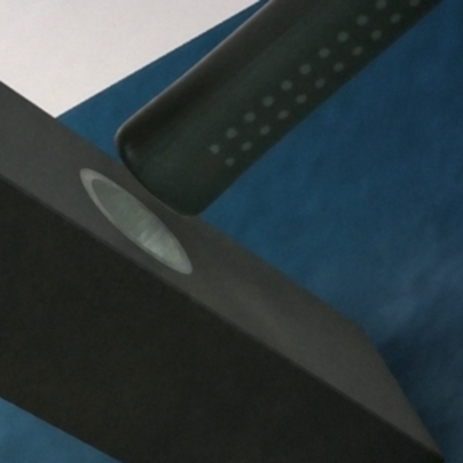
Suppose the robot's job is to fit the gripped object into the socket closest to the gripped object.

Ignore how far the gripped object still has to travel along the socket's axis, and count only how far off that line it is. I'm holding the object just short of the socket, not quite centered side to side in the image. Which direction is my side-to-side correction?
Rightward.
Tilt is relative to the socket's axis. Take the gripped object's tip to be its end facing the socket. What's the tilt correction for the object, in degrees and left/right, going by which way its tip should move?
4° right
